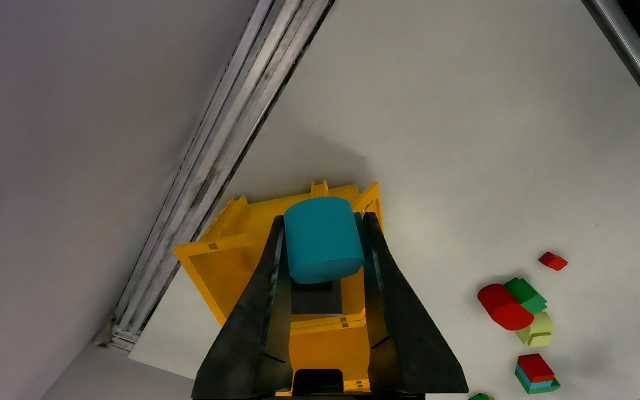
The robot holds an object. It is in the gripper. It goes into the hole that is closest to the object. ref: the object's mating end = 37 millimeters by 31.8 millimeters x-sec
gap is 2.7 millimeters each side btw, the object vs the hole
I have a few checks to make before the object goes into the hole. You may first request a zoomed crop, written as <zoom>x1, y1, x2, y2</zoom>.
<zoom>240, 190, 430, 380</zoom>
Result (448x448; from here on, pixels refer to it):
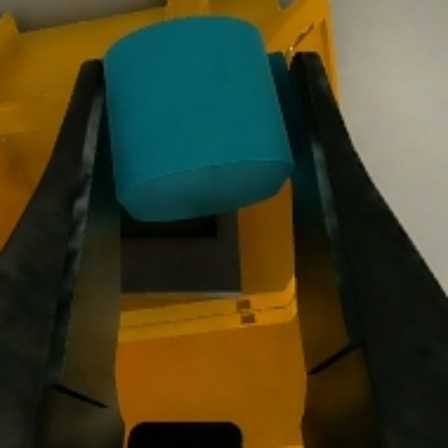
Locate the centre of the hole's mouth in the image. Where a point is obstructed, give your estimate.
x=164, y=190
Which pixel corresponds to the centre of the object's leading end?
x=197, y=161
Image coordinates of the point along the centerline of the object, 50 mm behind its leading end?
x=193, y=109
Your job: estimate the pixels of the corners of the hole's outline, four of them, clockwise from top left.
x=115, y=147, x=214, y=145, x=217, y=236, x=110, y=238
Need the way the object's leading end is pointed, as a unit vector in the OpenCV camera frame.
[0.03, 0.45, 0.89]
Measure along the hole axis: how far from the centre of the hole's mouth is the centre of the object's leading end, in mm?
Can't tell exactly at this size: about 45 to 70 mm. A closer look would help.
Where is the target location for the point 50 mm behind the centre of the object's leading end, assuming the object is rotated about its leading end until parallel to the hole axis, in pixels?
x=190, y=91
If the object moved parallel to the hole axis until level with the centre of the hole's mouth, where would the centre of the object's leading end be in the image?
x=201, y=212
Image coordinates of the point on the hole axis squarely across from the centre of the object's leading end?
x=147, y=133
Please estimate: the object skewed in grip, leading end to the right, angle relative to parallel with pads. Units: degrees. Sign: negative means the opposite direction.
-1
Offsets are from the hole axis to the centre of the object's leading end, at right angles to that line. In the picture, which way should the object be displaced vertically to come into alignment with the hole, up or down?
Up
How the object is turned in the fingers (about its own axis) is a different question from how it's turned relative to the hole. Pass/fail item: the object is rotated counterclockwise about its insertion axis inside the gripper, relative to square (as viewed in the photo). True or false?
True
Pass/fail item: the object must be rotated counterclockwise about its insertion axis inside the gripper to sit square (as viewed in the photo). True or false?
False
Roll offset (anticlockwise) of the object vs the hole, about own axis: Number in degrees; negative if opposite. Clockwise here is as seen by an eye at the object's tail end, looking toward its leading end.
9
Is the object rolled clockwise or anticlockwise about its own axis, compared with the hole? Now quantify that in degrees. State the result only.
Anticlockwise, 9 deg
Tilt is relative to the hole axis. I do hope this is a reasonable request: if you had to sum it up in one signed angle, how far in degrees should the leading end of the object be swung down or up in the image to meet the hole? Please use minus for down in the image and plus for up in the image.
-5°
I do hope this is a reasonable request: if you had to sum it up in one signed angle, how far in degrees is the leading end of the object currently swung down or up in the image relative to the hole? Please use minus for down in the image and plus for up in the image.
+5°
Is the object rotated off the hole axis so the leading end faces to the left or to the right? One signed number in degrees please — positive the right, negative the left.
-1
